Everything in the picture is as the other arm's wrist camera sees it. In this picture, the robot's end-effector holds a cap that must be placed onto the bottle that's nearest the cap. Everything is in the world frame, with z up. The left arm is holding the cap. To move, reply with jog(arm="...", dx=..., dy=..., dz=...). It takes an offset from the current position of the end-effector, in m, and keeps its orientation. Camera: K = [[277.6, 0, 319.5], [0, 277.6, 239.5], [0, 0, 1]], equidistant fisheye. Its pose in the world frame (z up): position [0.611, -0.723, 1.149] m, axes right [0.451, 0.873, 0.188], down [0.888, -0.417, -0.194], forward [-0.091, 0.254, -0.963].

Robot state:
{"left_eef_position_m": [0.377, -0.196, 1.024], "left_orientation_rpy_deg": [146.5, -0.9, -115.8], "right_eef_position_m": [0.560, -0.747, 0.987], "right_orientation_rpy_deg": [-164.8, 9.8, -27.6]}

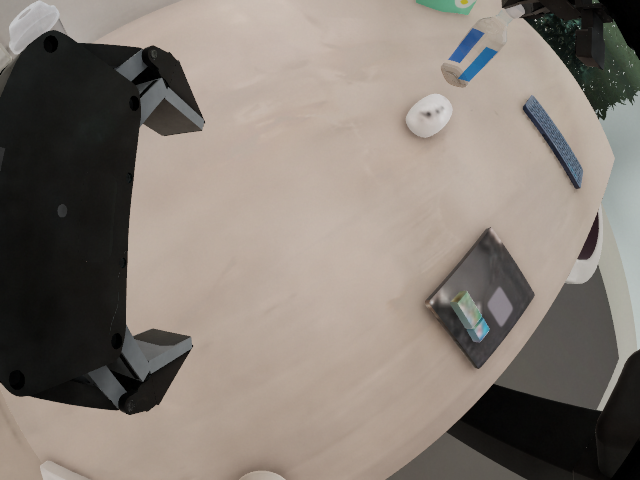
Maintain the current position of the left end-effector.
jog(arm="left", dx=0.000, dy=0.000, dz=0.000)
